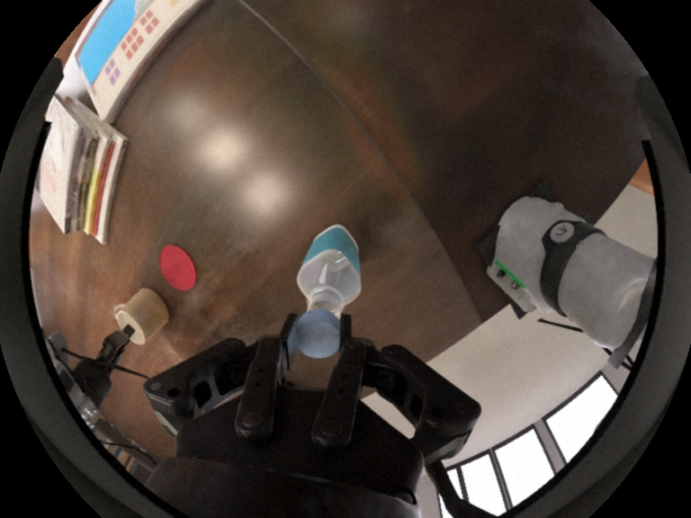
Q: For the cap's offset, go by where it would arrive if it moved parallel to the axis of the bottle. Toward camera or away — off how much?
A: 4 mm toward the camera.
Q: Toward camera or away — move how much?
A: 4 mm away from the camera.
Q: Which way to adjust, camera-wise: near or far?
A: Far.
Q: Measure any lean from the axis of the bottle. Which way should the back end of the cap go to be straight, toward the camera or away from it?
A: Away from the camera, by 12°.
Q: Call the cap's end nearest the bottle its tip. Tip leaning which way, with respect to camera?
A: Away from the camera.
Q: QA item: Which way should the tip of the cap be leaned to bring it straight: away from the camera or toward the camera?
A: The tip should be leaned 12° toward the camera.
